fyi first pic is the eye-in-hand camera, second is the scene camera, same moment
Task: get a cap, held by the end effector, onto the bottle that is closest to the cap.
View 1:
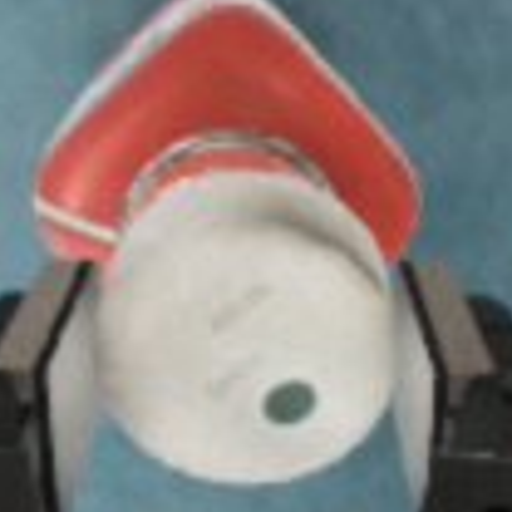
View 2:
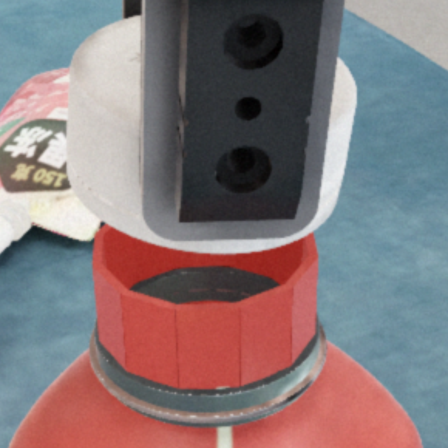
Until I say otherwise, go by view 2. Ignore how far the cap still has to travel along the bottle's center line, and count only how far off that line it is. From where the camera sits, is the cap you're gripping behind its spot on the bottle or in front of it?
Behind
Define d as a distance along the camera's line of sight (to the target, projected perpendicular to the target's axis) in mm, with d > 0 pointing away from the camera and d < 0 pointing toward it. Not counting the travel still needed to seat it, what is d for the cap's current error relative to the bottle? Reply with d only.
1.6
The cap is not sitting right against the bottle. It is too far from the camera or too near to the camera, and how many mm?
Too far from the camera, by 1.6 mm.
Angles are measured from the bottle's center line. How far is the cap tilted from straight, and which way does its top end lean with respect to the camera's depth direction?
3 degrees, top end toward the camera
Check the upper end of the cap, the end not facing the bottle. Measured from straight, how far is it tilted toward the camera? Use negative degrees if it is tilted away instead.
3°
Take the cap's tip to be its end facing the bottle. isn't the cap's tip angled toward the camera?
no
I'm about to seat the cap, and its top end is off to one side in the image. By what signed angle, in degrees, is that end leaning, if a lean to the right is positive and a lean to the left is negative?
7°
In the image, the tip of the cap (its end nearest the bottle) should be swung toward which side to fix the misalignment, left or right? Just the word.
right
